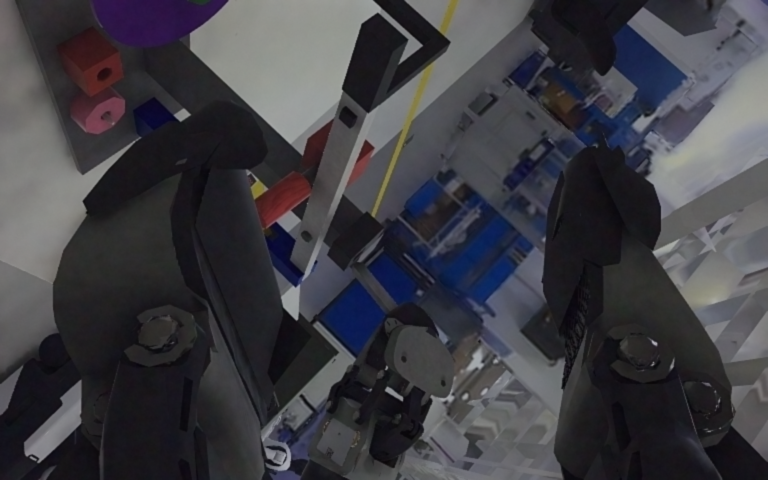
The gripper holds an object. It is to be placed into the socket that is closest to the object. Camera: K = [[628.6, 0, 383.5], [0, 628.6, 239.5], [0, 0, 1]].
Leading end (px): [354, 264]
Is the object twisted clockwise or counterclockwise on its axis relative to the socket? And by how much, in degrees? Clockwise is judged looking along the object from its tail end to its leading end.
Can't tell exactly from this view: somewhere between 42° clockwise and 0°. A closer look or another angle would help.
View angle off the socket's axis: 84°
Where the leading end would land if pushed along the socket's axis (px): [352, 262]
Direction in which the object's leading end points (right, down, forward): [-0.62, -0.73, 0.27]
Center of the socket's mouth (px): [358, 254]
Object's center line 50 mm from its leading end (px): [393, 311]
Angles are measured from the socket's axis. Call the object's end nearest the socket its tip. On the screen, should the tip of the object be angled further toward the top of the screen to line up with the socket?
No
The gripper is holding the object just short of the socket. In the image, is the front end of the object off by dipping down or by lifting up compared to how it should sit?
up
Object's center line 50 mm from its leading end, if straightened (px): [398, 306]
